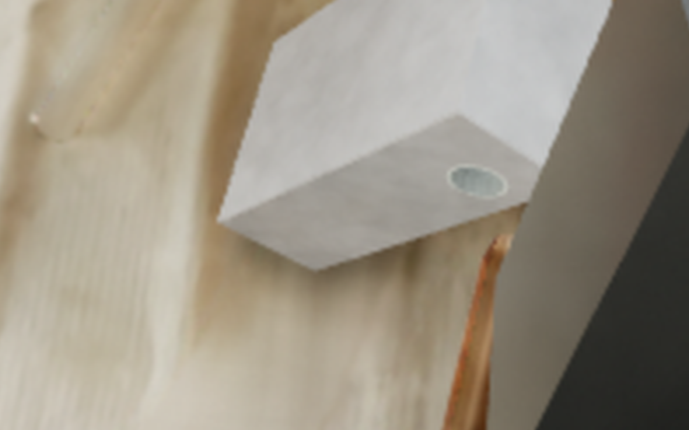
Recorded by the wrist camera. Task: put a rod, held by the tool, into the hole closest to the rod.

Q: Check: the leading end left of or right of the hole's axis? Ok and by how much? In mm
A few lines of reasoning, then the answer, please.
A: Leading end at [509, 242], hole at [477, 182]
Gap along the axis ≈ 9.9 mm
Pushed straight in, it lands at [519, 195]
Its miss has a component of 44.6 px right
Scale that way ≈ 5.31 px/mm
Offset = 44.6 / 5.31 = 8.4 mm
=> right, 8.4 mm
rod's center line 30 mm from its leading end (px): [475, 392]
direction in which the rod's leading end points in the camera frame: [0.24, -0.92, 0.32]
